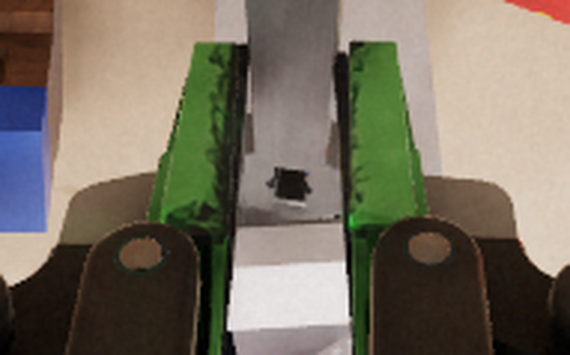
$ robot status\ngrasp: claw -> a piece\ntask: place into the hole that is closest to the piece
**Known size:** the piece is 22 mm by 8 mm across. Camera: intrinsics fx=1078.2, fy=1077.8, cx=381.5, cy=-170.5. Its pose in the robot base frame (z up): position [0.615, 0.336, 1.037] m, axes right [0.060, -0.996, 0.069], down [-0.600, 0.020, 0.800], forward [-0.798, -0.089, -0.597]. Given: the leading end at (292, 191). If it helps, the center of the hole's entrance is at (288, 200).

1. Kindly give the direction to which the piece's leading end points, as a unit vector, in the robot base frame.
[-1.00, 0.01, -0.02]

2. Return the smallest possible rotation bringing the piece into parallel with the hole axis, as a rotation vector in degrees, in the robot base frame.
[0, 1, 1]

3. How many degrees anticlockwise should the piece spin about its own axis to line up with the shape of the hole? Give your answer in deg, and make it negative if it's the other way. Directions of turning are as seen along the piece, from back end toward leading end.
12

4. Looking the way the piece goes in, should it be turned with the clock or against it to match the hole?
Against it

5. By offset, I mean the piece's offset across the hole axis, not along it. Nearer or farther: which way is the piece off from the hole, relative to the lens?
Nearer

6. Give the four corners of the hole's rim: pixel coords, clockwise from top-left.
(236, 183), (338, 178), (340, 217), (236, 223)

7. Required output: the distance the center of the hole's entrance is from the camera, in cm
25.5 cm

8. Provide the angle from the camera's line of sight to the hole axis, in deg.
18°

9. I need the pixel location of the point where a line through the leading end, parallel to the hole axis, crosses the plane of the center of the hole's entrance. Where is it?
(293, 244)

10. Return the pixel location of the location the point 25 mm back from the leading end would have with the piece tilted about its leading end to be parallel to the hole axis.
(291, 143)
